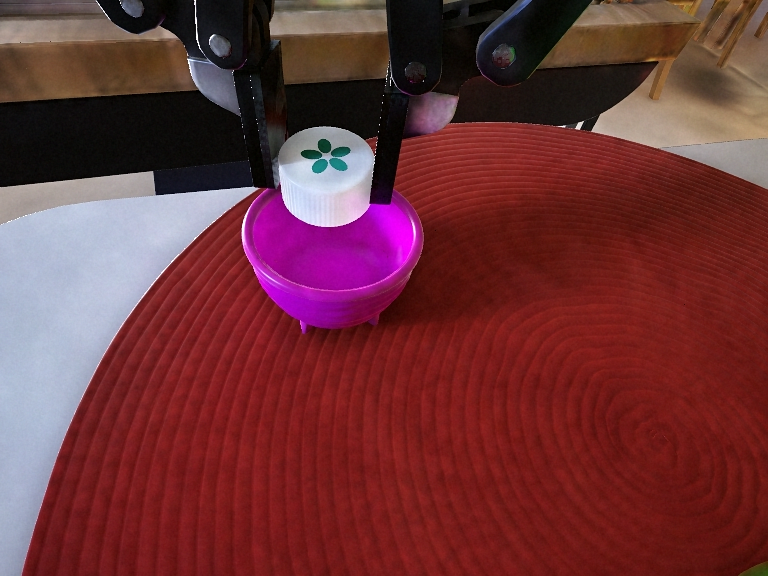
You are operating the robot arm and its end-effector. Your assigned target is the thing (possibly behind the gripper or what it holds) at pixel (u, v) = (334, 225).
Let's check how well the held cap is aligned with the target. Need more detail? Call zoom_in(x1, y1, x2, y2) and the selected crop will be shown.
zoom_in(170, 60, 490, 380)
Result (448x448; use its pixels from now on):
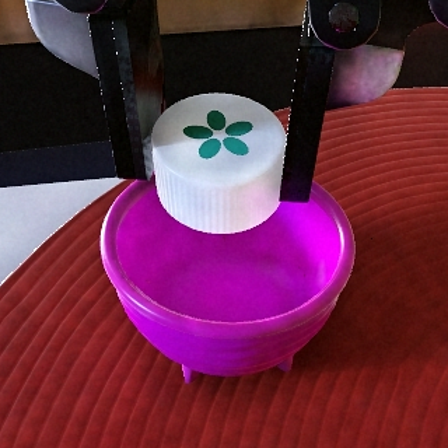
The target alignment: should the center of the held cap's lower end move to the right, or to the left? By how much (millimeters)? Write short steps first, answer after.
Lower end at [221, 187], target at [230, 231]
Gap along the axis ≈ 4.9 mm
Pushed straight in, it lands at [221, 203]
Its miss has a component of 9.6 px to the left
Scale that way ≈ 4.21 px/mm
Offset = 9.6 / 4.21 = 2.3 mm
So: right, 2.3 mm
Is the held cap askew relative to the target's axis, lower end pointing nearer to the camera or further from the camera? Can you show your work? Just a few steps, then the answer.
If it were straight, the held cap would be seen about 50° from end-on
It's seen about 44° from end-on
Its back end leans 50 - 44 = 6° nearer to the camera, so its lower end points further from the camera
So: further
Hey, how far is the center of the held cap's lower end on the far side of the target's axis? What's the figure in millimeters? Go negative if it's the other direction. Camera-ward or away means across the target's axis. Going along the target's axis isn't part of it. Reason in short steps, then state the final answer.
Lower end at [221, 187], target at [230, 231]
Gap along the axis ≈ 4.9 mm
Pushed straight in, it lands at [221, 203]
Its miss has a component of 27.4 px further from the camera
Scale that way ≈ 2.86 px/mm
Offset = 27.4 / 2.86 = 9.6 mm
So: 9.6
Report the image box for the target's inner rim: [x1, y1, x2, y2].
[113, 159, 342, 320]
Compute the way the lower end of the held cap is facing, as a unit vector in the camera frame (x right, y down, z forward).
[-0.09, 0.53, 0.84]
